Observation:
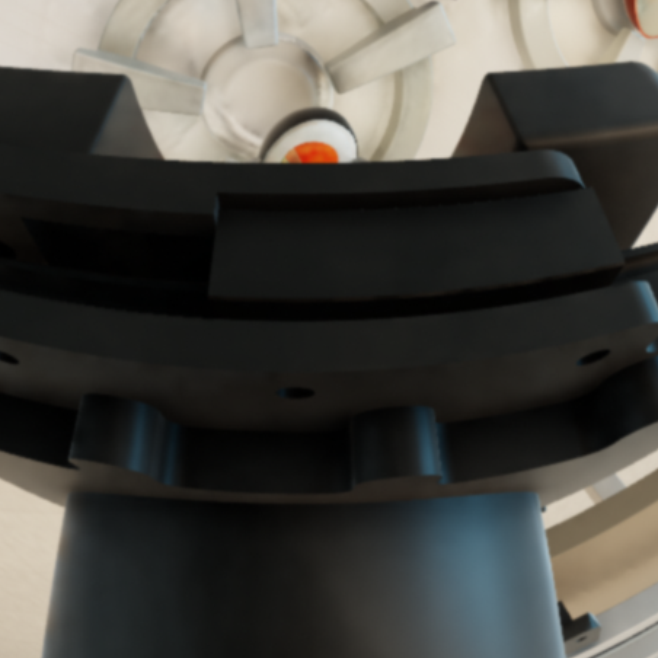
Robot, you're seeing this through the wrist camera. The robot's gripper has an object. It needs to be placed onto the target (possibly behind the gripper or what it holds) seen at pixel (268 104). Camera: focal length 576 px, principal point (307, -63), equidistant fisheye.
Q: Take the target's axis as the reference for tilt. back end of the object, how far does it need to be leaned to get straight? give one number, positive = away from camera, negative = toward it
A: +10°
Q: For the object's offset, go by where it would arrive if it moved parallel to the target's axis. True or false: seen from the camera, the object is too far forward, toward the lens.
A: False
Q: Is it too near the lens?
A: No
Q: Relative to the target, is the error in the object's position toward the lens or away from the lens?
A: Away from the lens
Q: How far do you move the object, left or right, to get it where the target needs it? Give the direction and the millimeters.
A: 6 mm left
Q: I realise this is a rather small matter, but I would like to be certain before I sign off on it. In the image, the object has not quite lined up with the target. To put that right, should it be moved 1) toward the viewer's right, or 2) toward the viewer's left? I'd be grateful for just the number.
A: 2
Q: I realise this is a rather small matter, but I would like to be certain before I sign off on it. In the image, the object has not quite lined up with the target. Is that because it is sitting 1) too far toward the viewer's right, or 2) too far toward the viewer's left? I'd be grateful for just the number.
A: 1
